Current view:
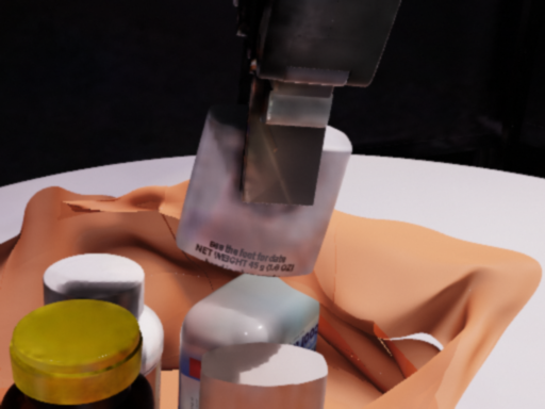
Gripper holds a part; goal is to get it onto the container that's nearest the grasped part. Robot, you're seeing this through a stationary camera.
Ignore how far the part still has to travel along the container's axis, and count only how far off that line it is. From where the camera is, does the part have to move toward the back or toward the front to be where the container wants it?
front
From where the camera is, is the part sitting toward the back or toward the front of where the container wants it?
back
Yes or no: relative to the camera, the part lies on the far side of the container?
Yes
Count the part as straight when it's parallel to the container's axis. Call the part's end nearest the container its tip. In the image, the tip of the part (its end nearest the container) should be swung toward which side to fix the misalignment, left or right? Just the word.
right
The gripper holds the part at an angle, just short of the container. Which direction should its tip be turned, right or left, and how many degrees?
Right, 11 degrees
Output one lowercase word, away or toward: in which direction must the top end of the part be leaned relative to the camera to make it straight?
away
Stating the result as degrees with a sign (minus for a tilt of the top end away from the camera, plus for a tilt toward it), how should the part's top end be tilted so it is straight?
-5°
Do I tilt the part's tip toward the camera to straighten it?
Yes.
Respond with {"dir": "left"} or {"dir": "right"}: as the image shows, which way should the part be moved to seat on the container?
{"dir": "right"}
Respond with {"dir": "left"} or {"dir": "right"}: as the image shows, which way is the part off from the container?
{"dir": "left"}
